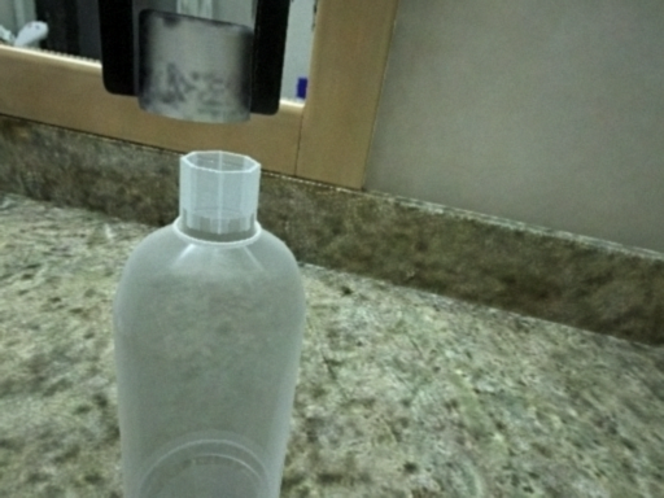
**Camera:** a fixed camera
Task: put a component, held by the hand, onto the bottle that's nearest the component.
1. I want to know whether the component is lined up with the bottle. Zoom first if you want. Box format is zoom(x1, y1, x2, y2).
zoom(80, 0, 320, 240)
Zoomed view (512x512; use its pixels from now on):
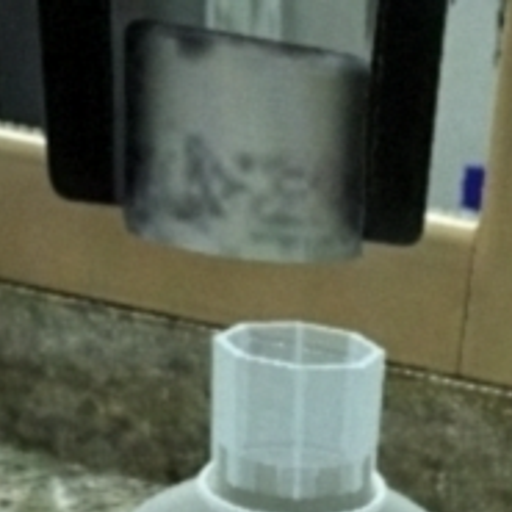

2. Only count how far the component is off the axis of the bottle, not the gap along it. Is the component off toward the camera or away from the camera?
toward the camera

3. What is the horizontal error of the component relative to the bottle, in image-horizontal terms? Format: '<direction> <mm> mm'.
left 7 mm

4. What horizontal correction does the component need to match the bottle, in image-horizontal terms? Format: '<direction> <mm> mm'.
right 7 mm
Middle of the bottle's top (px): [301, 343]
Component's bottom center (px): [248, 236]
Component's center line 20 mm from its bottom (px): [253, 59]
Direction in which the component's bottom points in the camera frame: [-0.16, 0.90, 0.41]
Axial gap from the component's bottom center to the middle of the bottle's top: 15 mm
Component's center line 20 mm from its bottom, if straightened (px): [252, 59]
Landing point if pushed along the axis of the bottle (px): [244, 353]
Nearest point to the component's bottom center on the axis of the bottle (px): [307, 233]
